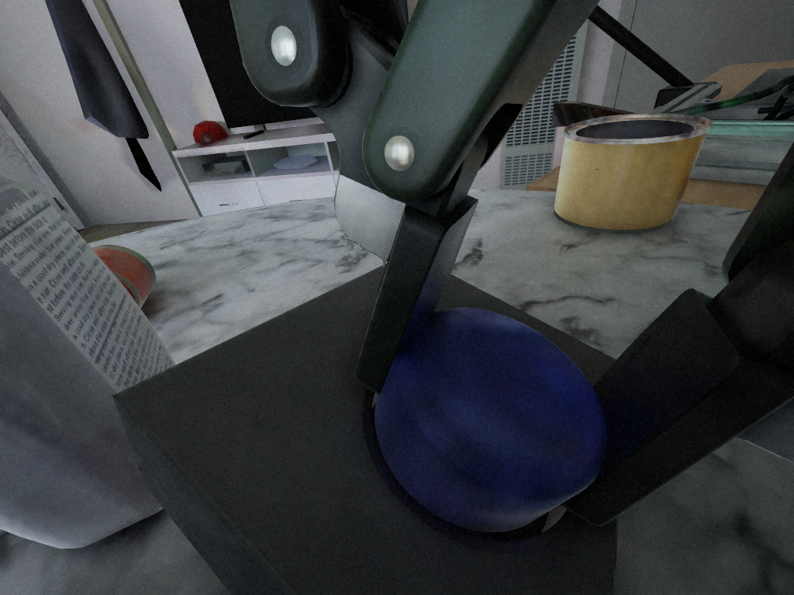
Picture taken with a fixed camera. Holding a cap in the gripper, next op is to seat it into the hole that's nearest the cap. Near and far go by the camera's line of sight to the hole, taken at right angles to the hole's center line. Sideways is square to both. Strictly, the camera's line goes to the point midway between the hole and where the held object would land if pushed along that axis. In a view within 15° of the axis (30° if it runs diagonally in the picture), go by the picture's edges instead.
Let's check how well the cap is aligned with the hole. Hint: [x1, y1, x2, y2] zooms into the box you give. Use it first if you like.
[290, 185, 700, 595]
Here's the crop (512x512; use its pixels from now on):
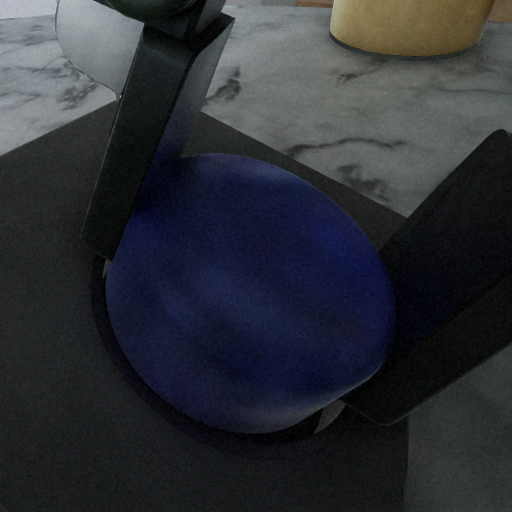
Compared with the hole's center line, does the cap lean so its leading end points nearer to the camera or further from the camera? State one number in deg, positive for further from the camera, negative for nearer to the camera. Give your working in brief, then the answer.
If it were straight, the cap would be seen about 43° from end-on
It's seen about 40° from end-on
Its rear end leans 43 - 40 = 3° nearer to the camera, so its leading end points further from the camera
So: 3
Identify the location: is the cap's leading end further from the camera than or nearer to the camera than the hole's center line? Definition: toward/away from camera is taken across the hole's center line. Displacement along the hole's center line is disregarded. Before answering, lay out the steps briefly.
Leading end at (221, 298), hole at (227, 296)
Gap along the axis ≈ 3.0 mm
Pushed straight in, it lands at (215, 308)
Its miss has a component of 17.0 px nearer to the camera
Scale that way ≈ 4.44 px/mm
Offset = 17.0 / 4.44 = 3.8 mm
So: nearer
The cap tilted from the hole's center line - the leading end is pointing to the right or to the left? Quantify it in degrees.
3° left
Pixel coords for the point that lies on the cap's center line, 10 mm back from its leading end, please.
(245, 262)
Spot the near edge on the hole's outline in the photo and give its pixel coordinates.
(166, 404)
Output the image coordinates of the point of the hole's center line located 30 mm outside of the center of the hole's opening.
(306, 162)
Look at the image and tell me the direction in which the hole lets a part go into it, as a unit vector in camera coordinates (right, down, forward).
[-0.23, 0.81, 0.54]
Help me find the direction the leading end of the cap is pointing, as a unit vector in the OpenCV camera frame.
[-0.24, 0.76, 0.60]
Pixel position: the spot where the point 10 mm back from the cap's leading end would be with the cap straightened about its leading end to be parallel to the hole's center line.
(244, 258)
